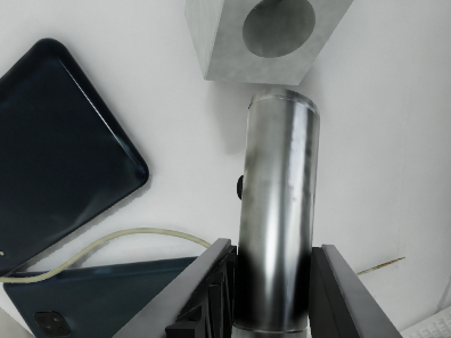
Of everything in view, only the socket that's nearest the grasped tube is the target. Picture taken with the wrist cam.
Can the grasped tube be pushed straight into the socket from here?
Not yet. Swing the grasped tube's rear end 21° right and 6° farther from the camera, pivoting on its leading end. Move the grasped tube 5.3 mm right and 2.1 mm farther from the camera. Then push it straight in.
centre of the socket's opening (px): (279, 29)
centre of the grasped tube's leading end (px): (285, 110)
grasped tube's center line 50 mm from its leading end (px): (271, 268)
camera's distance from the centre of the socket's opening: 11.6 cm
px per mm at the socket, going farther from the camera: 2.6
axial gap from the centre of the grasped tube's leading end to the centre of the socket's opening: 25.8 mm
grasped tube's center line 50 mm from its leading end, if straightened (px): (330, 262)
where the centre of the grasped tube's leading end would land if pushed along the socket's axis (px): (262, 31)
